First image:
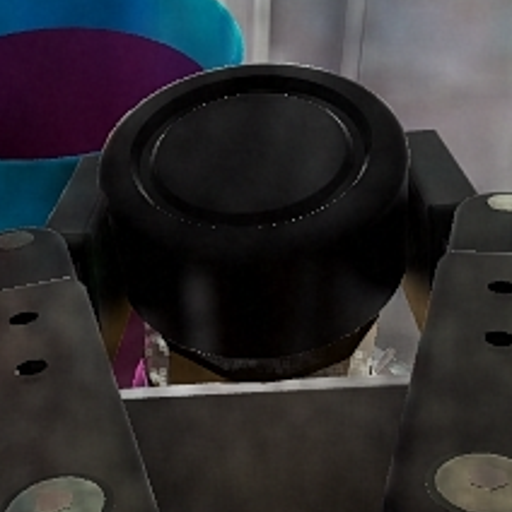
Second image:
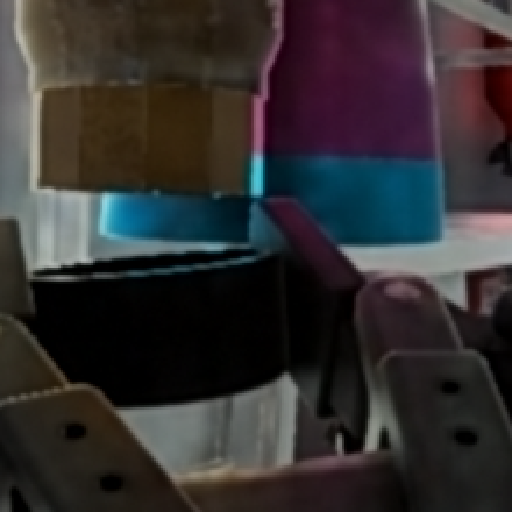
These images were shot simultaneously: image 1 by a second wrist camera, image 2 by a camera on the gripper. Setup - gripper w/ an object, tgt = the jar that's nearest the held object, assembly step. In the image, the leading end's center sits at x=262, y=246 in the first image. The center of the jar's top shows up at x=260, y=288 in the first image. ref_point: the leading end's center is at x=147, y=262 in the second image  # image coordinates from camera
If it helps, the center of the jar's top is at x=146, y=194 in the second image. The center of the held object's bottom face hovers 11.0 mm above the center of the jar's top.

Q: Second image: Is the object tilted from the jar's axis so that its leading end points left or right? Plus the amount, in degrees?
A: Left, 7°
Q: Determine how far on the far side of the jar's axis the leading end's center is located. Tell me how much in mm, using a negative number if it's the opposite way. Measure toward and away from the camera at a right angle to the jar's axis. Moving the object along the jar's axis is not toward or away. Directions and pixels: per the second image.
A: -2
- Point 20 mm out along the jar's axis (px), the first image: x=265, y=192
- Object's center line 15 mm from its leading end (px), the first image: x=253, y=172
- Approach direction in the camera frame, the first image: [-0.02, 0.79, 0.61]
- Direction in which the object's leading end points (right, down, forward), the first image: [0.11, 0.77, 0.63]
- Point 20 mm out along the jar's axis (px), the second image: x=142, y=316
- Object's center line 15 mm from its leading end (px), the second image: x=155, y=354
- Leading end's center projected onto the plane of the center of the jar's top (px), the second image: x=150, y=194
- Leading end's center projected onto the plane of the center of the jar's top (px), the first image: x=259, y=297
